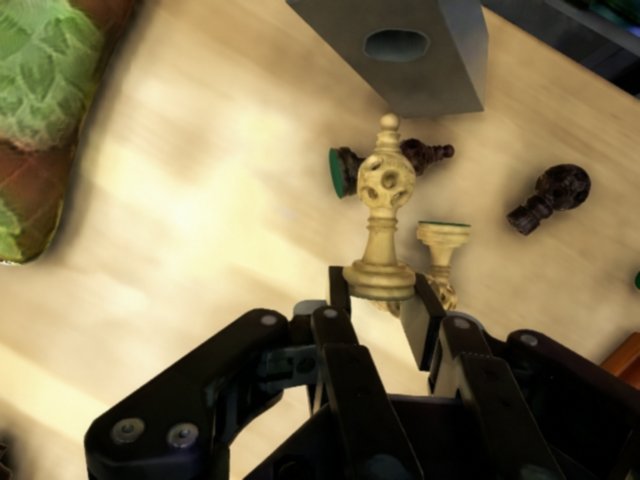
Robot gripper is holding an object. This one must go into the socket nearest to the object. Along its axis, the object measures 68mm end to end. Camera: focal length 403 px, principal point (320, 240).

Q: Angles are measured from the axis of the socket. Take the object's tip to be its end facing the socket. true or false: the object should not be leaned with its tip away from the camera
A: false
